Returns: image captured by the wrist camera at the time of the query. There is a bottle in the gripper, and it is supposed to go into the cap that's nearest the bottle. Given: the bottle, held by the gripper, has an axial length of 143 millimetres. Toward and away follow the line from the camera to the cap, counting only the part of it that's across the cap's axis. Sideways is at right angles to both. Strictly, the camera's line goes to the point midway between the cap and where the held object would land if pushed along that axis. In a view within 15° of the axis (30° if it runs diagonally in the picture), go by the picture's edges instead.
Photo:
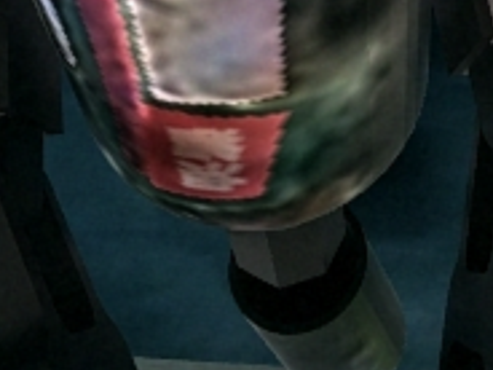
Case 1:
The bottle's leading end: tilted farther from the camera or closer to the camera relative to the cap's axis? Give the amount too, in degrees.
farther, 9 deg
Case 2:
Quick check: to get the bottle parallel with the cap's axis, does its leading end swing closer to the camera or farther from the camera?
closer
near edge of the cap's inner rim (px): [329, 311]
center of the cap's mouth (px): [296, 259]
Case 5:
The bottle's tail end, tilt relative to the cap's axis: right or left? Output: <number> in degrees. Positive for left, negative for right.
-10
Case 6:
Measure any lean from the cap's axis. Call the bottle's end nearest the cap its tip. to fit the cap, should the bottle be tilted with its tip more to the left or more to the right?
right
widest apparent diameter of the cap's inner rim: 129 px
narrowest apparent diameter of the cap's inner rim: 114 px
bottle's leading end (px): [285, 228]
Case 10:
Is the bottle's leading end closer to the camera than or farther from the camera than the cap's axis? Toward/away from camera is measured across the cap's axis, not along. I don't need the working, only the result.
farther
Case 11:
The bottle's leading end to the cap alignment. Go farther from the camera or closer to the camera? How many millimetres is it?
closer, 3 mm
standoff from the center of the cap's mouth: 6 mm
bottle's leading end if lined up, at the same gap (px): [287, 245]
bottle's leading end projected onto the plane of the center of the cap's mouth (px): [294, 241]
